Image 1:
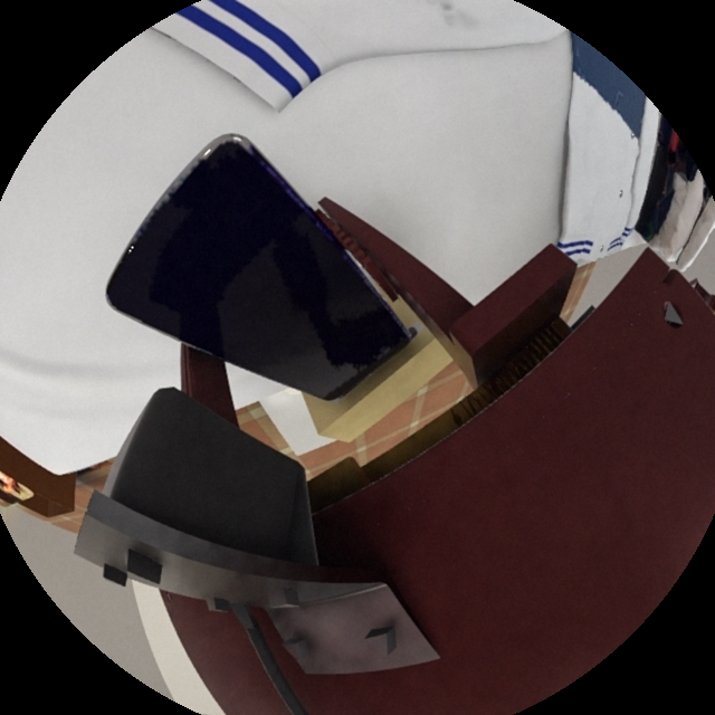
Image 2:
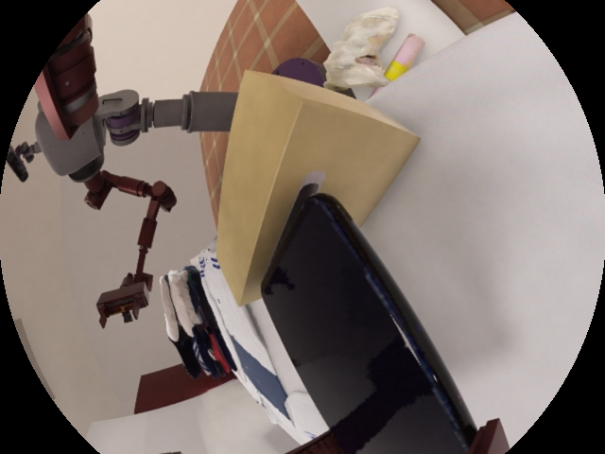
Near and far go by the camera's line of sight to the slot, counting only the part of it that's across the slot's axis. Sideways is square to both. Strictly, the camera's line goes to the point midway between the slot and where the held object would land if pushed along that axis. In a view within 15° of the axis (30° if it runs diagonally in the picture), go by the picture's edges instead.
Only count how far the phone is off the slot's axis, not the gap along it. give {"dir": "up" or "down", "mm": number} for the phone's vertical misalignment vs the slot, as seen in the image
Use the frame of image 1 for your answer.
{"dir": "down", "mm": 6}
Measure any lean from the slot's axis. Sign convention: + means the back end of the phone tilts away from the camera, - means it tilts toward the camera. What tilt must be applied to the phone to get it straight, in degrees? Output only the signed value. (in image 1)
+6.4
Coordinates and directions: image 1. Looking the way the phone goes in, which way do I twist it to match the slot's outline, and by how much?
Counterclockwise, 2.4°
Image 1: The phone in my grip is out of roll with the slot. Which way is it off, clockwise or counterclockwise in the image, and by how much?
Clockwise, by 2.4°.
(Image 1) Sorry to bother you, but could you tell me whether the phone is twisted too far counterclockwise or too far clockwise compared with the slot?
Clockwise
